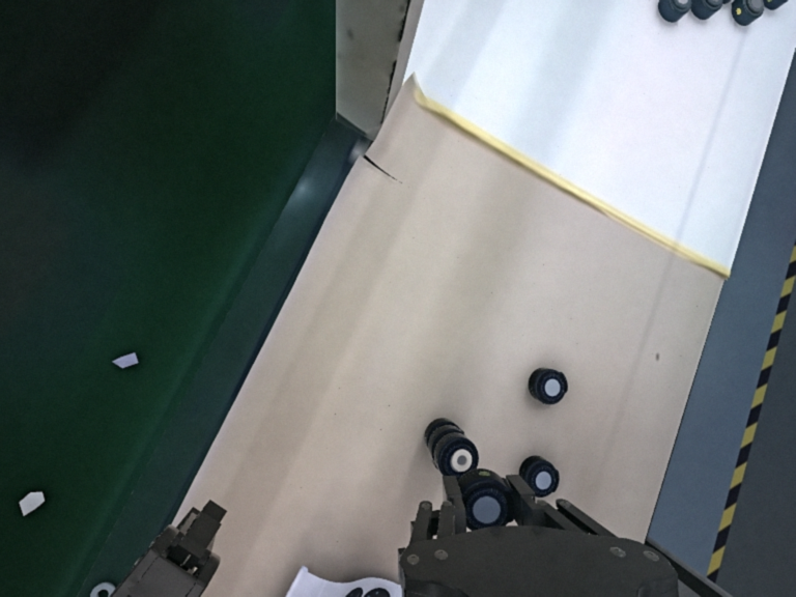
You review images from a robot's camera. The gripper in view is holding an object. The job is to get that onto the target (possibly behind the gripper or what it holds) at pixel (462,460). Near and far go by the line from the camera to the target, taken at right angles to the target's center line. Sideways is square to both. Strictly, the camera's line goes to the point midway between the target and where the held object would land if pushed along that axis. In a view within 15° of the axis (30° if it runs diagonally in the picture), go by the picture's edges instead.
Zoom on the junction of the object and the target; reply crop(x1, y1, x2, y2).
crop(400, 420, 530, 550)
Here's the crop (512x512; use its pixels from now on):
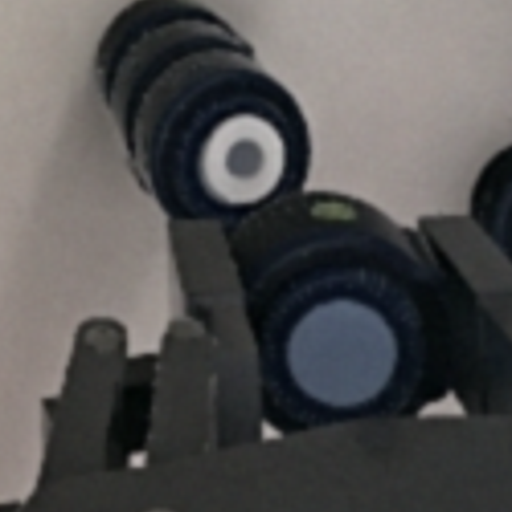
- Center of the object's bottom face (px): (324, 291)
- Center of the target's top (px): (245, 160)
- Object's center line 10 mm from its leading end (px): (344, 341)
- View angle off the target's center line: 31 deg
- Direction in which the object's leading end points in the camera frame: [0.01, -0.03, 1.00]
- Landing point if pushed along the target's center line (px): (227, 170)
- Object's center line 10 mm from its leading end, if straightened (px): (358, 334)
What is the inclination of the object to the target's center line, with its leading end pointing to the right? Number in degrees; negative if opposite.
12
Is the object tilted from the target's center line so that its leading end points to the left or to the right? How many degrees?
Right, 12 deg
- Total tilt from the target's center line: 12 deg
